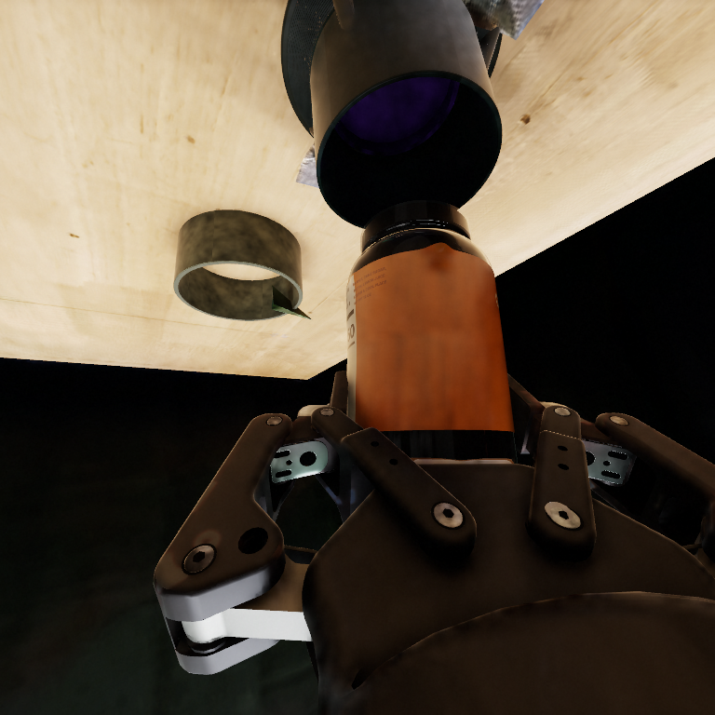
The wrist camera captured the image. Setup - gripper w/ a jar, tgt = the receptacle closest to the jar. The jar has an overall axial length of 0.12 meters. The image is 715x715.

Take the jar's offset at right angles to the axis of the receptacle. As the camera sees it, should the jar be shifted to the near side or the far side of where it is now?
the near side
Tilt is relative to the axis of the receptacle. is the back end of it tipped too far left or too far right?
left
